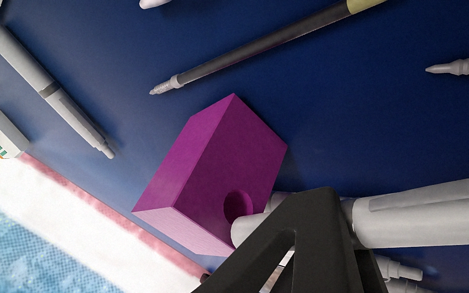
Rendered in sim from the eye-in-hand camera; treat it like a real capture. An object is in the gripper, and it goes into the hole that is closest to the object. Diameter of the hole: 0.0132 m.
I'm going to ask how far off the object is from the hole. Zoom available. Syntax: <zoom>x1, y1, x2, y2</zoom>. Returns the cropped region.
<zoom>170, 113, 350, 293</zoom>
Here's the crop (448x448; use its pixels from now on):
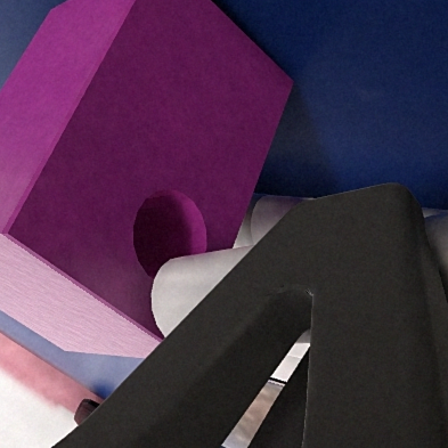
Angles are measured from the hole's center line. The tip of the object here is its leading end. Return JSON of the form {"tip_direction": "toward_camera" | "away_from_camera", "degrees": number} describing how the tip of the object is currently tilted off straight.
{"tip_direction": "toward_camera", "degrees": 3.4}
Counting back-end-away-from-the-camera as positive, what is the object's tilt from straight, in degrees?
3.4 degrees
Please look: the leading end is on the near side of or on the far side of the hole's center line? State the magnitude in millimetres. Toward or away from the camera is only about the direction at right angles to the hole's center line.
near side, 0.3 mm
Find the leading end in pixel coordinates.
(183, 300)
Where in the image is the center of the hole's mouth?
(171, 236)
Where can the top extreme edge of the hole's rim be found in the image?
(168, 188)
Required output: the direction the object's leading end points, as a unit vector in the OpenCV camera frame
[-0.66, 0.27, 0.70]
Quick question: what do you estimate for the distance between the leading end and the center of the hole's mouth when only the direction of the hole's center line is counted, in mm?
2.2 mm
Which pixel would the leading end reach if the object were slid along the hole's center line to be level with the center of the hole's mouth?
(173, 300)
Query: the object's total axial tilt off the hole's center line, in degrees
4.8°
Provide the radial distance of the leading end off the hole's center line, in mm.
8.5 mm
